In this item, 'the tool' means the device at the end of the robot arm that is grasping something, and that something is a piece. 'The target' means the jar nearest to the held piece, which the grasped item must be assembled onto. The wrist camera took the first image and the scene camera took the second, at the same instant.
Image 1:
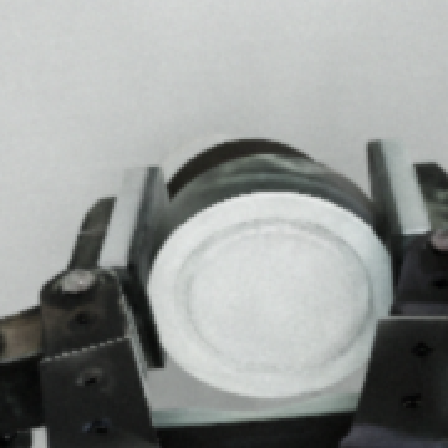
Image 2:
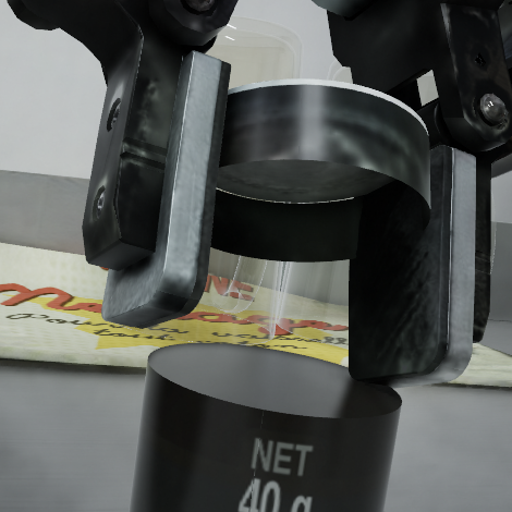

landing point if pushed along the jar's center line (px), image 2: [269, 374]
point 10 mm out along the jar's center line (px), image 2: [279, 314]
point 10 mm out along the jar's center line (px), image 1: [258, 247]
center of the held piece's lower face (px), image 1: [270, 259]
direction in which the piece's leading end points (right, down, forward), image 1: [0.01, -0.51, 0.86]
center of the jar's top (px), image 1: [251, 241]
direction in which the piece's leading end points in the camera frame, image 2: [-0.13, 0.93, -0.34]
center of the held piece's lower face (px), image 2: [292, 218]

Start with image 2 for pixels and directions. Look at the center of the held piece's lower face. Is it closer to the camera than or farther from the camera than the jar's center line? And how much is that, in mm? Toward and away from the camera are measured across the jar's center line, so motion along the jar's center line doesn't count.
0 mm

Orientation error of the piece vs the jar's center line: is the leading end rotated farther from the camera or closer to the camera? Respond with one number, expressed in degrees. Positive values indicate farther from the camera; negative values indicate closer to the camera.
-26.1

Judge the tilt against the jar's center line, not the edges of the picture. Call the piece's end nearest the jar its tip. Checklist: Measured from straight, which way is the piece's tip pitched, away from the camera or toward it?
The tip is pitched 26.1° toward the camera.
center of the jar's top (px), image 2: [270, 374]
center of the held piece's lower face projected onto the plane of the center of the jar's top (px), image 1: [252, 241]
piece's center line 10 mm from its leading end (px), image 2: [294, 161]
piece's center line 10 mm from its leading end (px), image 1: [272, 294]
